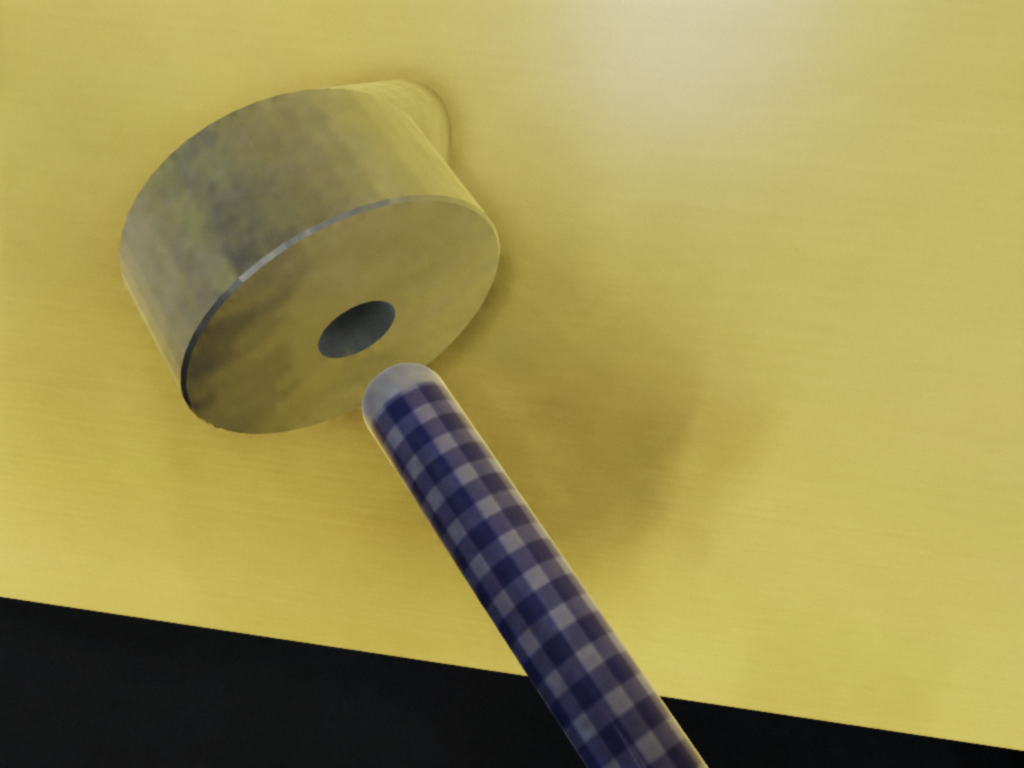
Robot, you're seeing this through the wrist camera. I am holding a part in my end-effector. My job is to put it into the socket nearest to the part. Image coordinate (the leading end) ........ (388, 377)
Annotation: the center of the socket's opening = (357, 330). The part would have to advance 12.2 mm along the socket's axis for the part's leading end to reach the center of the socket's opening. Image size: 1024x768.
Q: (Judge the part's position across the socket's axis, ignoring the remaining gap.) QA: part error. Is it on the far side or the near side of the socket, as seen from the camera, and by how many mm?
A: Near side, 4 mm
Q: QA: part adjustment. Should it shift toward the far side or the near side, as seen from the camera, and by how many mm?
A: Far side, 4 mm
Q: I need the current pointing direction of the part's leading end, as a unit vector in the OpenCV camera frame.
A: [-0.53, -0.70, 0.48]
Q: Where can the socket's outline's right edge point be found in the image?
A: (394, 307)
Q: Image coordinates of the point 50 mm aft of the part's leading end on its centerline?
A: (564, 649)
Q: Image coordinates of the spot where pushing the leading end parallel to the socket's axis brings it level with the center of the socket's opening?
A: (351, 321)
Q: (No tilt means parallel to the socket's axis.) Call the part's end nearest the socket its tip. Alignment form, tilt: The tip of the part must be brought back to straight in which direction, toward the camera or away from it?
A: The tip must be brought back 9.5° toward the camera.
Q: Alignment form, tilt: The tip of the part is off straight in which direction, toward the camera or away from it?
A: The tip is off straight by 9.5° away from the camera.
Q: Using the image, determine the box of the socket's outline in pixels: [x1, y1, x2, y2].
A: [317, 300, 395, 358]
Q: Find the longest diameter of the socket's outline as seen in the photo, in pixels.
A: 86 px
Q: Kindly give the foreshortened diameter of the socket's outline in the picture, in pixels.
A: 42 px
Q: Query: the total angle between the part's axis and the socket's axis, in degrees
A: 9.5°
